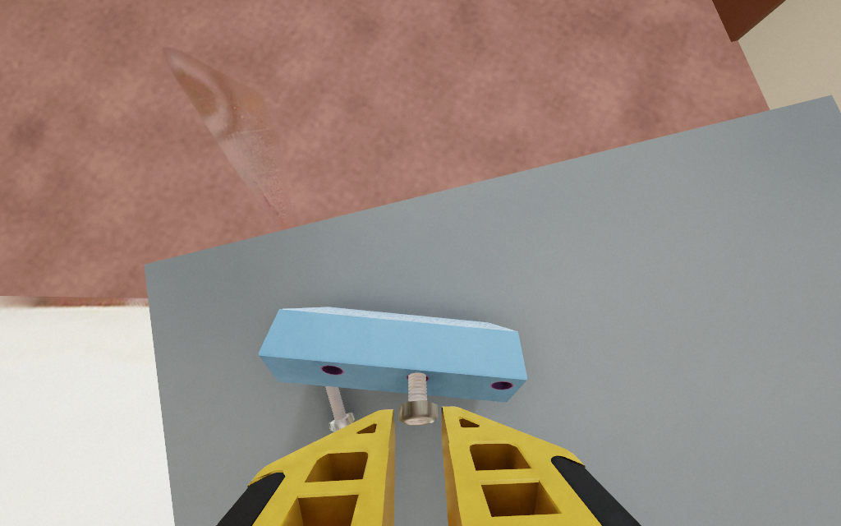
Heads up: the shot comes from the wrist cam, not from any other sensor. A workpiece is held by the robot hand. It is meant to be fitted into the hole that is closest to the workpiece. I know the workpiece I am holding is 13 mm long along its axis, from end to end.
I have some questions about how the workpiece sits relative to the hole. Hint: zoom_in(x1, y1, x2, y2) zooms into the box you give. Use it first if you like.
zoom_in(380, 360, 480, 460)
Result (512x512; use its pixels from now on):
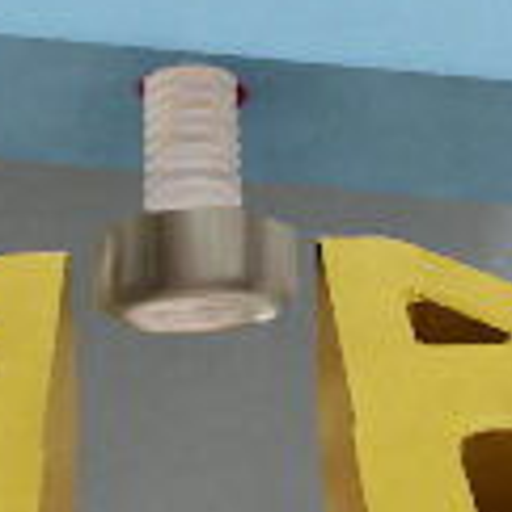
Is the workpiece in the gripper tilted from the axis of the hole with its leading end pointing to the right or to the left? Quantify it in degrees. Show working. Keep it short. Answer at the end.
Leading end at (190, 83)
10 mm back along its center line: (194, 255)
If it were straight, that would be at (178, 254)
The difference has a component of 16.1 px to the right
At about 17.27 px/mm, that's 16.1 / 17.27 = 0.9 mm
Its back end leans asin(0.9 / 10) = 5° that way, so its leading end points to the left
Answer: left, 5 deg
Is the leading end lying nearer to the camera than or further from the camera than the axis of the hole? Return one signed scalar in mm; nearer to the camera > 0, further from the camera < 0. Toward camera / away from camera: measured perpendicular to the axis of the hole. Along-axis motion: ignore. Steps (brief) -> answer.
Leading end at (190, 83), hole at (192, 92)
Gap along the axis ≈ 0.4 mm
Pushed straight in, it lands at (190, 76)
Its miss has a component of 15.3 px nearer to the camera
Scale that way ≈ 6.25 px/mm
Offset = 15.3 / 6.25 = 2.4 mm
Answer: 2.4
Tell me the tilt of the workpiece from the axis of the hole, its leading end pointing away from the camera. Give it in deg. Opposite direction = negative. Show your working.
If it were straight, the workpiece would be seen about 68° from end-on
It's seen about 69° from end-on
Its back end leans 69 - 68 = 1° further from the camera, so its leading end points nearer to the camera
Answer: -1
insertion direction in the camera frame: [0.06, -0.72, 0.69]
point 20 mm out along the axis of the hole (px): (169, 455)
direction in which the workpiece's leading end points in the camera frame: [-0.03, -0.73, 0.68]
